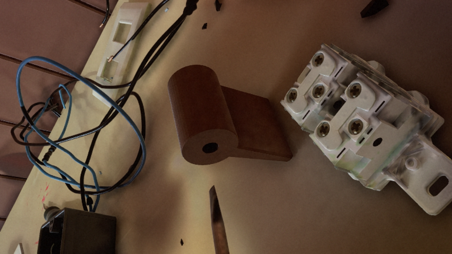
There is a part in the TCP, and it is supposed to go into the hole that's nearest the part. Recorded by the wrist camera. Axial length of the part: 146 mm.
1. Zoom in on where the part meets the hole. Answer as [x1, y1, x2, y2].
[80, 54, 280, 254]
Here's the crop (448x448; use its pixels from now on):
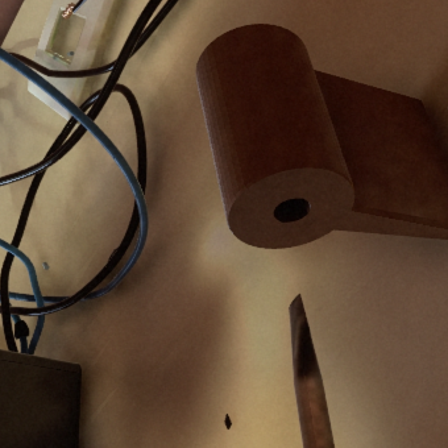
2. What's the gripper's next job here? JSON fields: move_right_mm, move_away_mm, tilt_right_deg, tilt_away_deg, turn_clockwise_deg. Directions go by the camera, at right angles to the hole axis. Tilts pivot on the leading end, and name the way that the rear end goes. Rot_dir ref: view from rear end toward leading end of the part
{"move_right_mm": 4.0, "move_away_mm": 6.1, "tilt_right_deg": 3, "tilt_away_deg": 15, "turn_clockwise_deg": 0}
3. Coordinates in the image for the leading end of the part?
(294, 300)
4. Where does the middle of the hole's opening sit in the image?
(292, 210)
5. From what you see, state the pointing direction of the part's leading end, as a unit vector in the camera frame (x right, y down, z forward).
[-0.15, -0.57, 0.81]
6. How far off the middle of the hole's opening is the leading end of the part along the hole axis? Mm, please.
24.1 mm
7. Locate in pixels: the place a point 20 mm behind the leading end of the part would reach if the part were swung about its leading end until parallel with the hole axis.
(320, 401)
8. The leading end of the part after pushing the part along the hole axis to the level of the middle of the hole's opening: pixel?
(268, 198)
